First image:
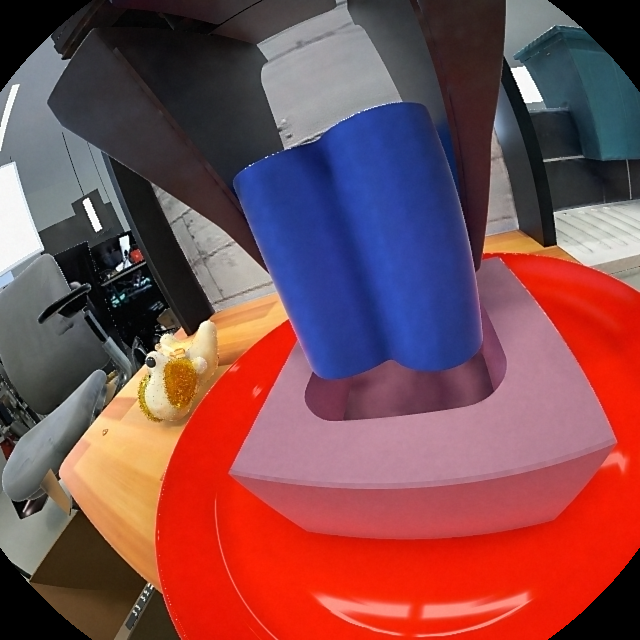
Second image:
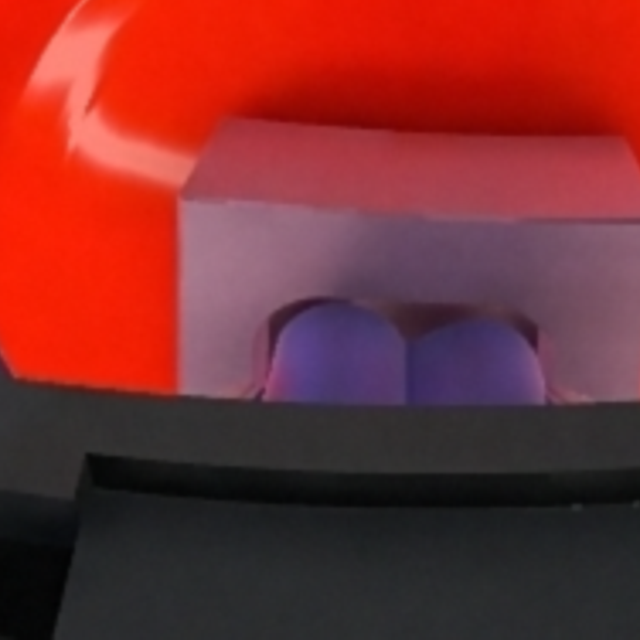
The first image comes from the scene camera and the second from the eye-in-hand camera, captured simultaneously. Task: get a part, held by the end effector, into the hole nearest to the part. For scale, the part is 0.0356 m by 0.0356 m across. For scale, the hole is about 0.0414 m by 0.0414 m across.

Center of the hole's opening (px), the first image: (401,341)
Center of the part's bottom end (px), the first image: (397,326)
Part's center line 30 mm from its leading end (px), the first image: (356,192)
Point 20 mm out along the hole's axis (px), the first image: (374,258)
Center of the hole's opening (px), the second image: (399,427)
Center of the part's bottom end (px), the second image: (398,424)
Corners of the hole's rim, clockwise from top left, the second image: (253,290), (560,306), (535,542), (250,528)
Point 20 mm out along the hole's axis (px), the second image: (396,505)
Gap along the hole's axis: 2.8 mm
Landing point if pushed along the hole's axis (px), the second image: (398,415)
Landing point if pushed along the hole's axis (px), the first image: (400,335)
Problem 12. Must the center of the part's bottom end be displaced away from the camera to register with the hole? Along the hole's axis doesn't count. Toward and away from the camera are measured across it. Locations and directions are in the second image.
Yes
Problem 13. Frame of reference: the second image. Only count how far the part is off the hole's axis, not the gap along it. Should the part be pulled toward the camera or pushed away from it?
pushed
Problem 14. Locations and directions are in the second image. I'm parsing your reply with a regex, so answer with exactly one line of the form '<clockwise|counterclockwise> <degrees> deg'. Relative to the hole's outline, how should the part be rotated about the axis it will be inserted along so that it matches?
counterclockwise 5 deg
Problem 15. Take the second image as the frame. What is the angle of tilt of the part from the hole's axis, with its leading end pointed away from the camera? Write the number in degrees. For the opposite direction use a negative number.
6
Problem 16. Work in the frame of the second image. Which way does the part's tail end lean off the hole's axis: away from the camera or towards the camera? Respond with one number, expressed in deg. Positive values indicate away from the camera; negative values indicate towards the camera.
-6
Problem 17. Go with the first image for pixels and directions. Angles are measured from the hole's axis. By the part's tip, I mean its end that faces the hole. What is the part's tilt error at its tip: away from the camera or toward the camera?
The tip is off by 6° toward the camera.
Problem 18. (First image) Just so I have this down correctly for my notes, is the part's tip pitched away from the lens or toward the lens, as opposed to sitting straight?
Toward
